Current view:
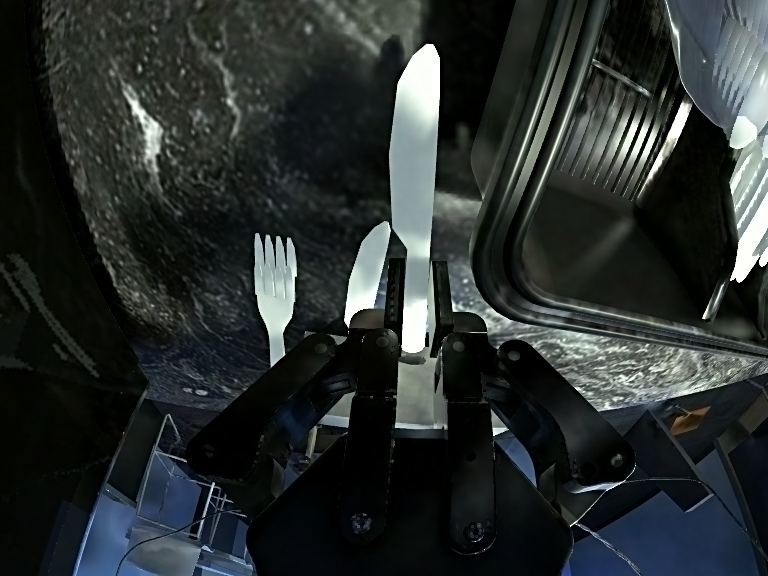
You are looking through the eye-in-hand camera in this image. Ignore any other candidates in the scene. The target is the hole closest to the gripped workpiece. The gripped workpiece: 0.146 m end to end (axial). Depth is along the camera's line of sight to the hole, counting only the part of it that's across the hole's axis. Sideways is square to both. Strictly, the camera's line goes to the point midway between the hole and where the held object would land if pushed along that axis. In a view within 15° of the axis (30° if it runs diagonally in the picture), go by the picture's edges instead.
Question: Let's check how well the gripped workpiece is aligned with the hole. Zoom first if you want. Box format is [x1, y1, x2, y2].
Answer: [360, 290, 460, 390]
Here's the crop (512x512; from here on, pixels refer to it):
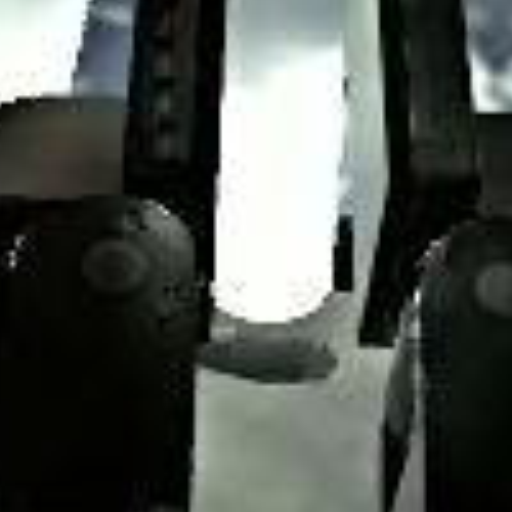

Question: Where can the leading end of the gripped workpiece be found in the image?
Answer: (268, 317)

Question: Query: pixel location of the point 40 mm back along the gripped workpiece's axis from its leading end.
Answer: (276, 49)

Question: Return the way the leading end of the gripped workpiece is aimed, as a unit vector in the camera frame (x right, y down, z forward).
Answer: [0.04, 0.73, 0.68]

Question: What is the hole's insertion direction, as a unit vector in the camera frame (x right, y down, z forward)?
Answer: [-0.14, 0.54, 0.83]

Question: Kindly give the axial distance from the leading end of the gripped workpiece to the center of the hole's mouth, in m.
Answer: 0.011 m

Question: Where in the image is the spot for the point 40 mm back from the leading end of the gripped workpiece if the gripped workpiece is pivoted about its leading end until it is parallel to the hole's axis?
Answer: (367, 139)

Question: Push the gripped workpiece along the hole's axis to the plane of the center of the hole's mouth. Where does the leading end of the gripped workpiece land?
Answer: (247, 353)

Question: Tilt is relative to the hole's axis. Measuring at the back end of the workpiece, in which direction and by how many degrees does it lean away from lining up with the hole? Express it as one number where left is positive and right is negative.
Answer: +16°

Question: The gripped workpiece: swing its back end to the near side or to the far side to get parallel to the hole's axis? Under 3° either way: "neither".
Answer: near side

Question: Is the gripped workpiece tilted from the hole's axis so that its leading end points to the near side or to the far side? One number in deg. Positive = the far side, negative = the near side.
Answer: -7

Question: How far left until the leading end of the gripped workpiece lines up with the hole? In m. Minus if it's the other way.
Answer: -0.002

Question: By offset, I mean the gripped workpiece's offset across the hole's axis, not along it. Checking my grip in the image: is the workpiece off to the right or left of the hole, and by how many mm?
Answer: Left, 2 mm
